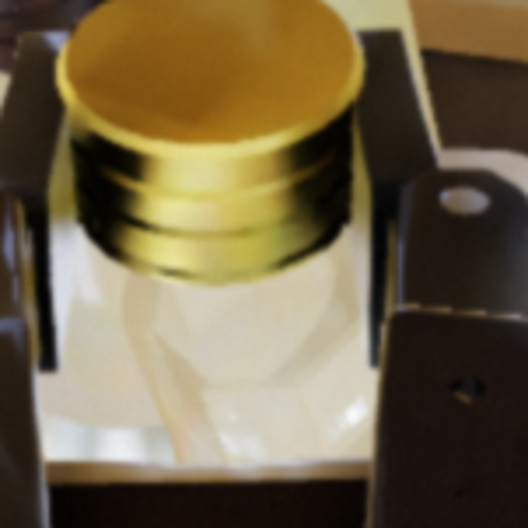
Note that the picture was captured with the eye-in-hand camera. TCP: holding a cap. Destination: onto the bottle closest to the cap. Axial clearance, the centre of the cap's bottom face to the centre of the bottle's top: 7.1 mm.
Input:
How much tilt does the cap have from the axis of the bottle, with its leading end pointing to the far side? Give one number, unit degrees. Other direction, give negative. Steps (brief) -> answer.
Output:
Leading end at [215, 179]
10 mm back along its center line: [212, 111]
If it were straight, that would be at [194, 119]
The difference has a component of 2.5 px to the far side
At about 5.95 px/mm, that's 2.5 / 5.95 = 0.4 mm
Its top leans asin(0.4 / 10) = 2° that way, so its leading end points to the near side
=> -2
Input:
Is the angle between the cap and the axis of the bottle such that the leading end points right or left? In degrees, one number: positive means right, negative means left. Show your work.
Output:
Leading end at [215, 179]
10 mm back along its center line: [212, 111]
If it were straight, that would be at [194, 119]
The difference has a component of 19.5 px right
At about 8.76 px/mm, that's 19.5 / 8.76 = 2.2 mm
Its top leans asin(2.2 / 10) = 13° that way, so its leading end points left
=> -13
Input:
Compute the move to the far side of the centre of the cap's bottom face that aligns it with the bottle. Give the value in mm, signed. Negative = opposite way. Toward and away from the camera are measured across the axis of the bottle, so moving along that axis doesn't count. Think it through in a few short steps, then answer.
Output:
Leading end at [215, 179], bottle at [257, 279]
Gap along the axis ≈ 7.1 mm
Pushed straight on, it lands at [229, 220]
Its miss has a component of 65.2 px to the far side
Scale that way ≈ 6.54 px/mm
Offset = 65.2 / 6.54 = 10.0 mm
=> -10.0
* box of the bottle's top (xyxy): [122, 173, 397, 406]
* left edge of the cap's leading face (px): [70, 205]
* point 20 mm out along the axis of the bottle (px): [215, 157]
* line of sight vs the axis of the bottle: 41°
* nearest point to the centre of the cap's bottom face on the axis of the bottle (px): [242, 237]
